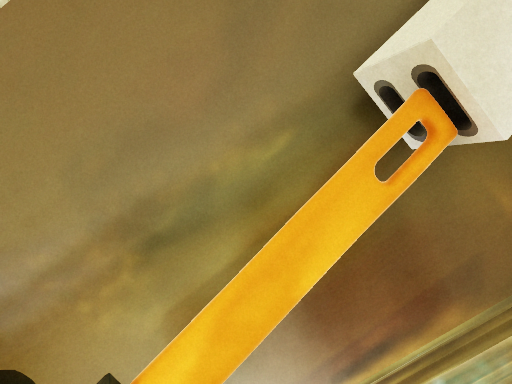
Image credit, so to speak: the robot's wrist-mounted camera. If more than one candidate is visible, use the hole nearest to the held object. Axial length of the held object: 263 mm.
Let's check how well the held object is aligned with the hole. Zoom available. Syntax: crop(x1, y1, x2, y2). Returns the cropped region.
crop(290, 50, 500, 260)
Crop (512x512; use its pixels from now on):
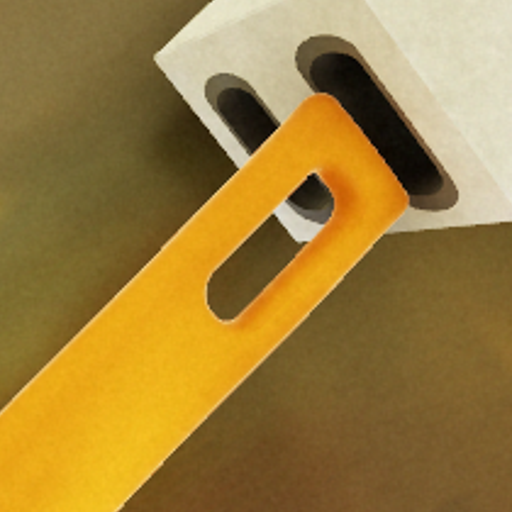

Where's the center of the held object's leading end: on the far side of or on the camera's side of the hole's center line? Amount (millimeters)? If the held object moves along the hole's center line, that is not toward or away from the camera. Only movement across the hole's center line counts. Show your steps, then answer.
Leading end at x=365, y=145, hole at x=375, y=126
Gap along the axis ≈ 1.1 mm
Pushed straight in, it lands at x=370, y=140
Its miss has a component of 13.9 px away from the camera
Scale that way ≈ 4.3 px/mm
Offset = 13.9 / 4.3 = 3.2 mm
Answer: 3.2 mm to the far side

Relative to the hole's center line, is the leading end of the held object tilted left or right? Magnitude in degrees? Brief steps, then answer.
Leading end at x=365, y=145
50 mm back along its center line: x=124, y=399
If it were straight, that would be at x=119, y=396
The difference has a component of 6.2 px right
At about 7.83 px/mm, that's 6.2 / 7.83 = 0.8 mm
Its tail end leans asin(0.8 / 50) = 1° that way, so its leading end points left
Answer: 1 degree left

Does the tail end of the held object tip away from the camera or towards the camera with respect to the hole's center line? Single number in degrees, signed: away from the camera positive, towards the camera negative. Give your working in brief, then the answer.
If it were straight, the held object would be seen about 58° from end-on
It's seen about 57° from end-on
Its tail end leans 58 - 57 = 1° towards the camera, so its leading end points away from the camera
Answer: -1

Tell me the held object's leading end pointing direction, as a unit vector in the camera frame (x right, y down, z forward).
[0.70, -0.69, 0.19]

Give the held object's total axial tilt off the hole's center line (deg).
1
